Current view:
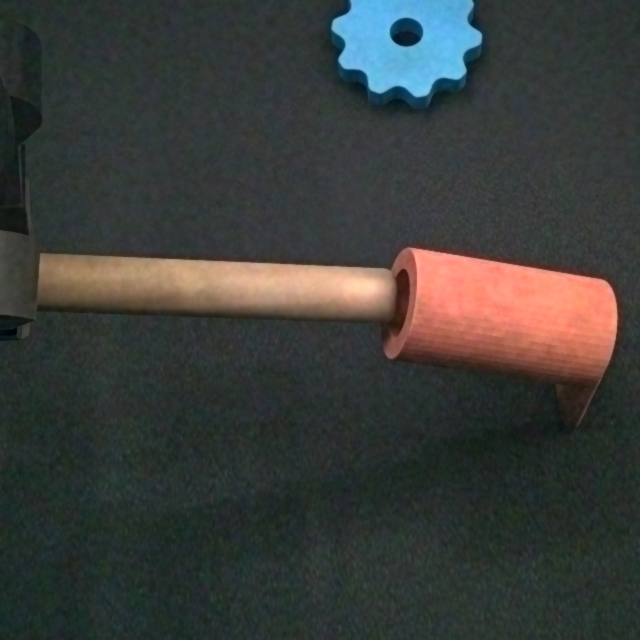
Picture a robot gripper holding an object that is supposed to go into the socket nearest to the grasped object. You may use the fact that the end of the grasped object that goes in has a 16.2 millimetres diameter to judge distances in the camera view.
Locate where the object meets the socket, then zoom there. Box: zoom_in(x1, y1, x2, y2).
zoom_in(200, 110, 510, 420)
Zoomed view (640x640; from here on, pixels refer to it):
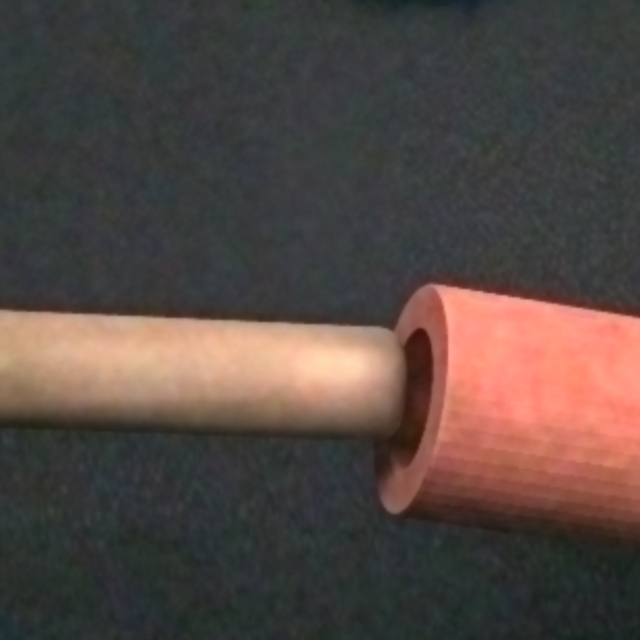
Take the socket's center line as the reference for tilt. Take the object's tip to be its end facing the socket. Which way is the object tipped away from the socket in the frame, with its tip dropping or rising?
rising
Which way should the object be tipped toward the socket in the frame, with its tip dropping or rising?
dropping
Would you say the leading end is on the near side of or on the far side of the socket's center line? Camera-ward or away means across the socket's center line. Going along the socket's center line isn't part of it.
Far side
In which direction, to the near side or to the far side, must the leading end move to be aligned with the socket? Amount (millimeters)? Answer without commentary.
Near side, 5.0 mm
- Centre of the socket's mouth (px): (409, 399)
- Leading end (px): (397, 384)
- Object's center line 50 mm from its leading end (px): (37, 374)
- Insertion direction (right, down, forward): [0.96, 0.14, 0.23]
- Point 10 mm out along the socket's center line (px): (339, 388)
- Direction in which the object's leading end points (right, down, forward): [0.98, 0.02, 0.22]
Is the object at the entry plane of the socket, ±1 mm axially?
Yes
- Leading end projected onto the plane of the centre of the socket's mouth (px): (401, 385)
